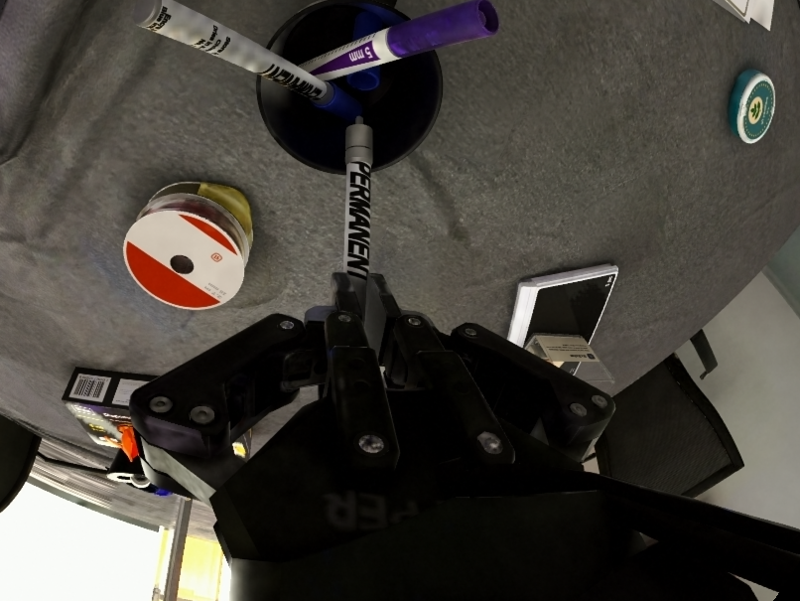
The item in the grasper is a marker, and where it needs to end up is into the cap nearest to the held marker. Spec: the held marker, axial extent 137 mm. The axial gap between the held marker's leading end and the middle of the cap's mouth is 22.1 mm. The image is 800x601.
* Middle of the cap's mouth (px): [363, 81]
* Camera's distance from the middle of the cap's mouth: 21.3 cm
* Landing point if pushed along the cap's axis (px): [363, 80]
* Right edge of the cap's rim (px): [377, 82]
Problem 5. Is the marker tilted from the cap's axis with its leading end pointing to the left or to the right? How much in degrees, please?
Left, 5 degrees
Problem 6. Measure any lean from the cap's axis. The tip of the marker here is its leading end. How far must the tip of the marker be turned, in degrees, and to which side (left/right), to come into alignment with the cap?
5 degrees, right
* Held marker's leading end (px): [359, 116]
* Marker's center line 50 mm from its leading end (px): [357, 214]
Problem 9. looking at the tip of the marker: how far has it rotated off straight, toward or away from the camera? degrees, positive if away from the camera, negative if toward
-2°
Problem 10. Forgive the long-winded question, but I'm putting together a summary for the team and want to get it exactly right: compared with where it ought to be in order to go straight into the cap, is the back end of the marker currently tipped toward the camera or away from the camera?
Away
